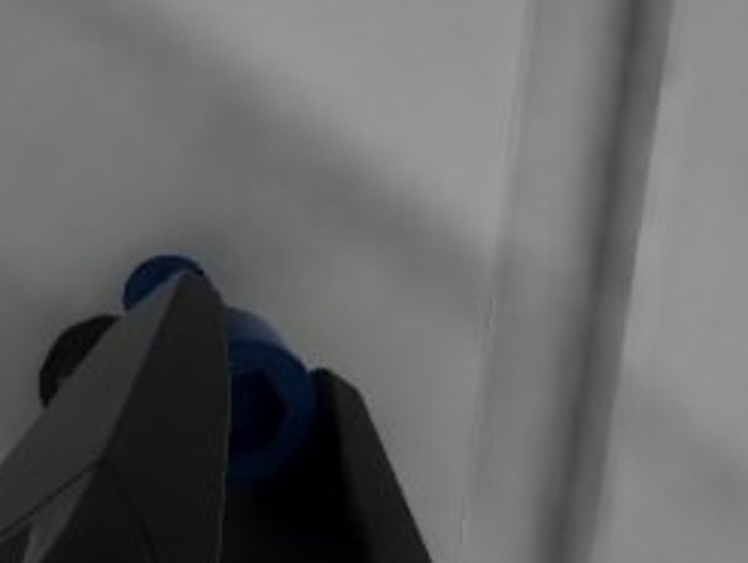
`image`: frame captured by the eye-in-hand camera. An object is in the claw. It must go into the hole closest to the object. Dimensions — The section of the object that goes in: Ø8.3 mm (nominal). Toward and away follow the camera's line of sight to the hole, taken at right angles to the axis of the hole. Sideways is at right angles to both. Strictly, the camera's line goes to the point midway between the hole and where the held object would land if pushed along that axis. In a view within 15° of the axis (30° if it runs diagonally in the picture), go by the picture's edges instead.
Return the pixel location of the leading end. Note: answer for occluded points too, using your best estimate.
[165, 293]

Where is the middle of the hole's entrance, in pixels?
[104, 378]

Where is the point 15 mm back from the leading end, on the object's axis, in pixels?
[204, 352]

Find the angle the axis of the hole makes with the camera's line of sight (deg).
25.7

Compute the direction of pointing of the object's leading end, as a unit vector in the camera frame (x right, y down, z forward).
[-0.32, -0.26, 0.91]

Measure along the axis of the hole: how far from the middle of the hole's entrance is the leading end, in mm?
0.5 mm

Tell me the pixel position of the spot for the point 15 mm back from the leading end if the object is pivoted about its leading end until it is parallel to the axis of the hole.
[203, 352]

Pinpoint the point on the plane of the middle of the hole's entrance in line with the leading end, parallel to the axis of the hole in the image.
[164, 291]

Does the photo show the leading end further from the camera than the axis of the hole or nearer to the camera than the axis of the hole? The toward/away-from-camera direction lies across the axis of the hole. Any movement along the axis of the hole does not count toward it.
Nearer
